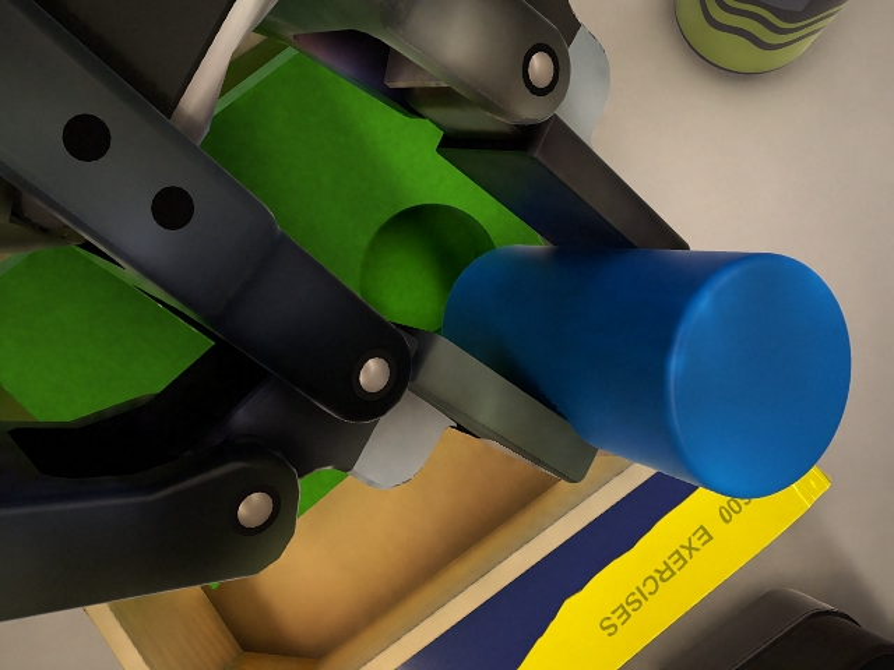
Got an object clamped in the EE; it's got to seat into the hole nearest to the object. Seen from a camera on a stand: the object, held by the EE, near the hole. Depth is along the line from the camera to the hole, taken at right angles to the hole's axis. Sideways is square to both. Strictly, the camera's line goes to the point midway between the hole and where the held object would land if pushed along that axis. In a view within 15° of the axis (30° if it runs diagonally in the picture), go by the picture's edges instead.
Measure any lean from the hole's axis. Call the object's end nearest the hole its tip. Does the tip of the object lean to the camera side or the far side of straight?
It leans to the camera side, by 2°.
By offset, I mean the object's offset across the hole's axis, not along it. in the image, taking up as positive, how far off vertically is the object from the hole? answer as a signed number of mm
-1.2 mm
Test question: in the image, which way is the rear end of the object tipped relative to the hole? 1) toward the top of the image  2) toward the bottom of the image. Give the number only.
1
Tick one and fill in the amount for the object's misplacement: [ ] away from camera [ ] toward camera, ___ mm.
Away from camera, 7.8 mm
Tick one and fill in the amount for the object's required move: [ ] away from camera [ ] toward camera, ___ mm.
Toward camera, 7.8 mm
